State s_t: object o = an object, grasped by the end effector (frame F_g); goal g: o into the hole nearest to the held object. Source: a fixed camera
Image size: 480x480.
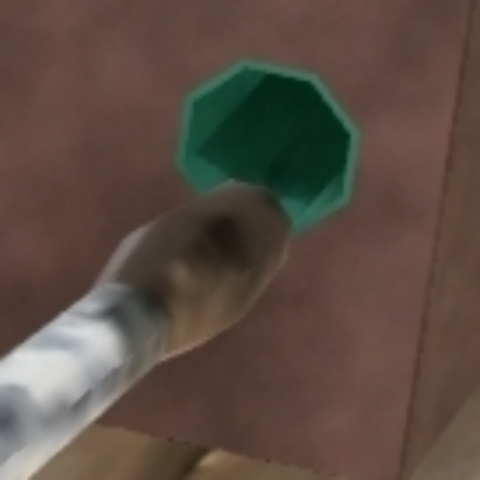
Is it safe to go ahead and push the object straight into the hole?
Not yet. Tilt the object's back end 2.5° to the right and 2.4° toward the bottom of the picture, pivoting on its leading end. Move the object 1.5 mm to the left. Then push it straight in.
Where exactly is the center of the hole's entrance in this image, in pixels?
[267, 149]
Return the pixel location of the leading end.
[243, 229]
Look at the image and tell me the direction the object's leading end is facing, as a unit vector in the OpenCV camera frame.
[0.22, -0.17, 0.96]
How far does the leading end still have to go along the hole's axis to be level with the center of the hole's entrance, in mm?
9.9 mm
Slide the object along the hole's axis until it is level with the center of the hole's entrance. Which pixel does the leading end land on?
[301, 162]
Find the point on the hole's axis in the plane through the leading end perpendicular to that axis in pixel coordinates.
[208, 214]
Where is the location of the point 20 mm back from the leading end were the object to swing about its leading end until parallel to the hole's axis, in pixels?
[114, 375]
